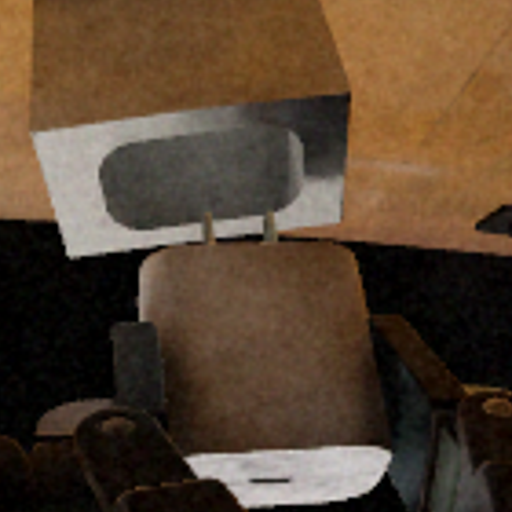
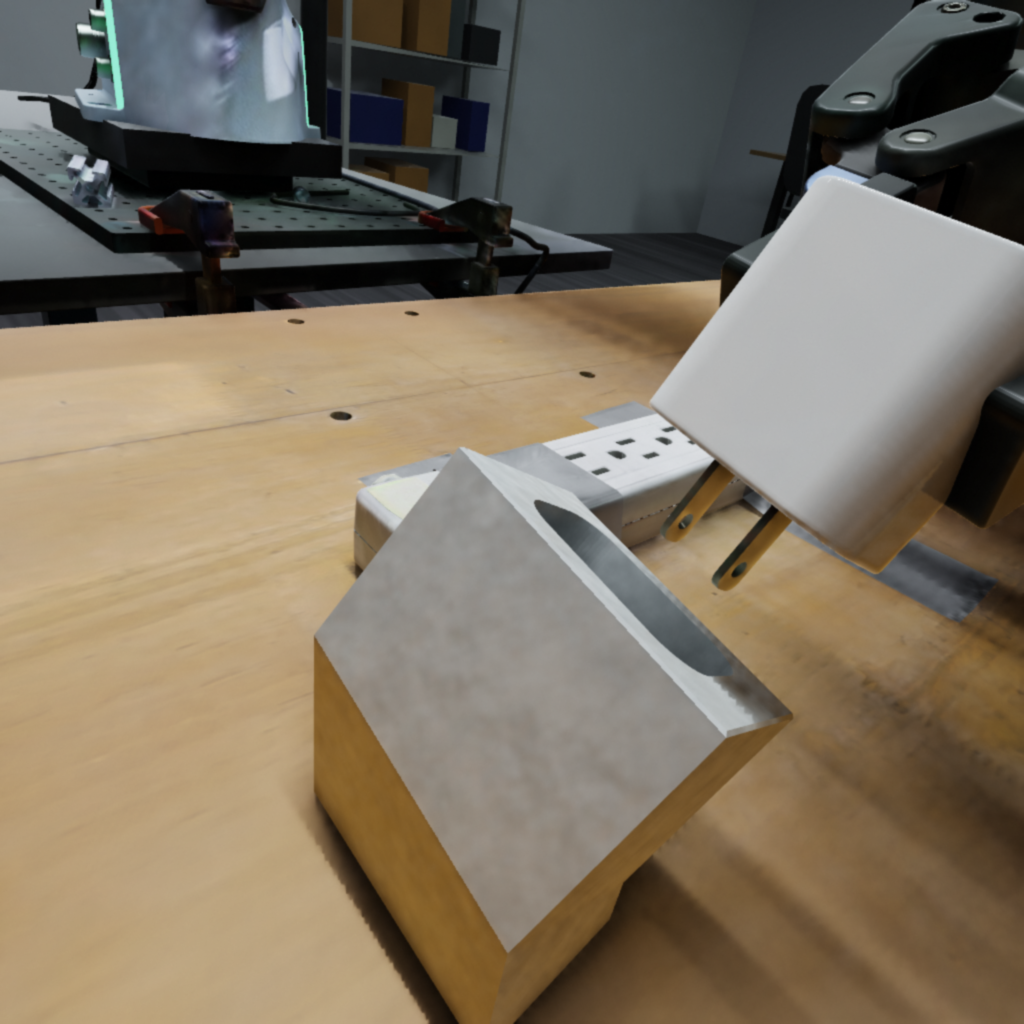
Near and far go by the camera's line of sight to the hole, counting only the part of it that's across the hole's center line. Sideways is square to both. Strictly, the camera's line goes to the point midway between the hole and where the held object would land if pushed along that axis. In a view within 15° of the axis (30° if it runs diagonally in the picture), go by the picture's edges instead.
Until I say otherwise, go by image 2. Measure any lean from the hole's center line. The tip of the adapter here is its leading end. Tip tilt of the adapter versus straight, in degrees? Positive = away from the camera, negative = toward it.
+2.7°
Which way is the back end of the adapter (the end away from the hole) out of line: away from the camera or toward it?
Toward it
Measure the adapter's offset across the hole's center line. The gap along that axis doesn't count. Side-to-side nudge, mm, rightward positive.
-5.0 mm
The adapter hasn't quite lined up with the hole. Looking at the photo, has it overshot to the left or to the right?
It has overshot to the right.
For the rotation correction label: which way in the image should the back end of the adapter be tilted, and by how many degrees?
Right, 2.7°
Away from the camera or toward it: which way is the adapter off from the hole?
toward
